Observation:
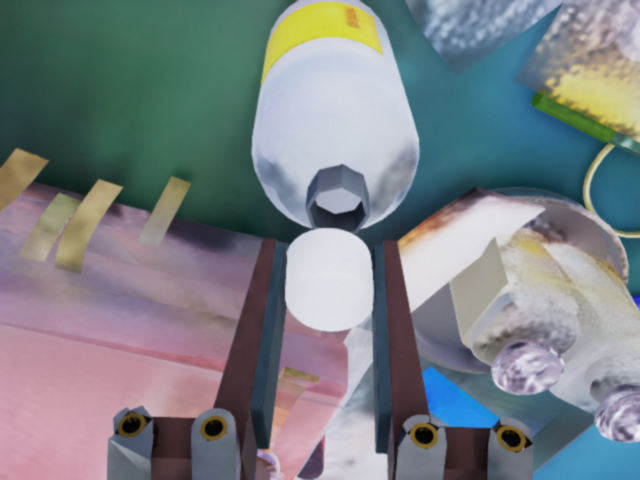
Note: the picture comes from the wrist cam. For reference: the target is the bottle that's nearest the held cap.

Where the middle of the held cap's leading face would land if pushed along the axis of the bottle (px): (330, 218)
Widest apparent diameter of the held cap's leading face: 85 px
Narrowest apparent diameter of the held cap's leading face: 61 px
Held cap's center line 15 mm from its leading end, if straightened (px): (327, 290)
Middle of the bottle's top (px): (337, 212)
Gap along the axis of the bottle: 0.0248 m
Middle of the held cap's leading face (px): (328, 260)
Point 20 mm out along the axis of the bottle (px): (336, 245)
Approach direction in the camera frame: [0.05, -0.58, 0.81]
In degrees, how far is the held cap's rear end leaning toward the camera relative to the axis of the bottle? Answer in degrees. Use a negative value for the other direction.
-5
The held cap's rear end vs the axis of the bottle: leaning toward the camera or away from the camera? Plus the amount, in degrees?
Away, 5 degrees
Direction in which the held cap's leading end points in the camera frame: [0.04, -0.66, 0.75]
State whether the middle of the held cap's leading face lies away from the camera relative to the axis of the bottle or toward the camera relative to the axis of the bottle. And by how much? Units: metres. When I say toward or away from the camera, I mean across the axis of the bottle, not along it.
Away, 0.0029 m
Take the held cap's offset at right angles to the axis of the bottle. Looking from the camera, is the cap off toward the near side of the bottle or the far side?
Far side
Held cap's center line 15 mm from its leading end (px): (327, 293)
